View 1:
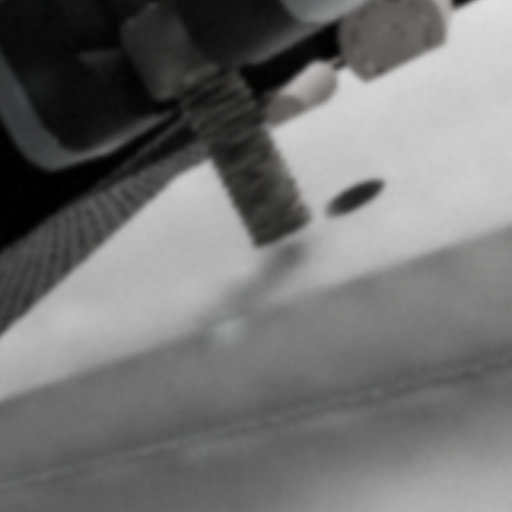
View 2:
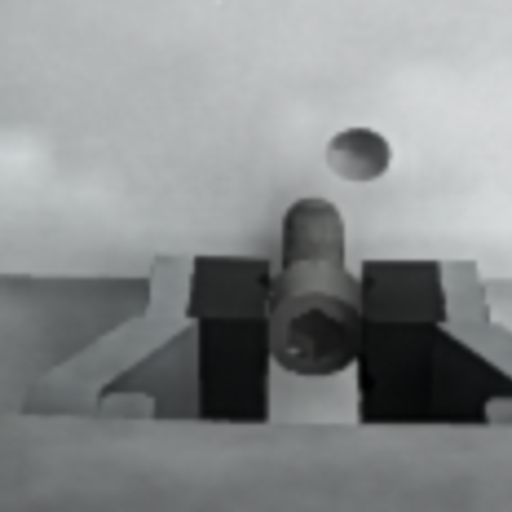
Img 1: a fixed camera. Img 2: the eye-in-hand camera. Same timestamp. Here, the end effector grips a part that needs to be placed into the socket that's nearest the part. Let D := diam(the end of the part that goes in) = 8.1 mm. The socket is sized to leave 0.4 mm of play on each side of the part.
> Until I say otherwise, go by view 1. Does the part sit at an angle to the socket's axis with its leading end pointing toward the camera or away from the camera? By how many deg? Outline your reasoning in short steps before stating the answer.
If it were straight, the part would be seen about 73° from end-on
It's seen about 82° from end-on
Its rear end leans 82 - 73 = 9° away from the camera, so its leading end points toward the camera
Answer: 9° toward

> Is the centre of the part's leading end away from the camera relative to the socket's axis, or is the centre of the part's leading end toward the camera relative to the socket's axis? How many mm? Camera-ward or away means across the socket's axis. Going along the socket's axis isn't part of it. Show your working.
View 1: leading end at [284, 232], socket at [351, 198]
View 2: leading end at [313, 223], socket at [357, 156]
Let g be the gap along the axis, d the offset away from view 1's camera, and s the offset to the right in view 1
s ≈ -9.3 mm
In view 1 it looks 0.2 mm out along the axis: 0.96 g + 0.29 d + 0.02 s = 0.2
In view 2 it looks 8.7 mm out along the axis: 0.58 g - 0.78 d - 0.24 s = 8.7
Solving: g = 2.4 mm, d = -6.5 mm
Answer: 6.5 mm toward

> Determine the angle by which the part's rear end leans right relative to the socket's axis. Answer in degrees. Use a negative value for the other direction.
2

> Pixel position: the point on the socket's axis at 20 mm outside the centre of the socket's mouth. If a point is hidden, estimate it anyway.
[275, 57]

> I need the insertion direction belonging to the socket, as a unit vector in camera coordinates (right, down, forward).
[0.49, 0.83, 0.27]

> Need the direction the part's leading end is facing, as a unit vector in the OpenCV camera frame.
[0.46, 0.88, 0.12]

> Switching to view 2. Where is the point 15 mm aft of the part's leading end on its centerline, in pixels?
[314, 279]

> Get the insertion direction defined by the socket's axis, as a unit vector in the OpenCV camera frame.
[-0.11, -0.55, 0.83]

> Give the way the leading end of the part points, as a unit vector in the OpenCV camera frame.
[-0.10, -0.42, 0.90]

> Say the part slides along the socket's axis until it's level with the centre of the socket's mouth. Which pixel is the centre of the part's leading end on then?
[312, 212]

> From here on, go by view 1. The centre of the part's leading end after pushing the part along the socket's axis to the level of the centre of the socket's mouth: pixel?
[294, 248]
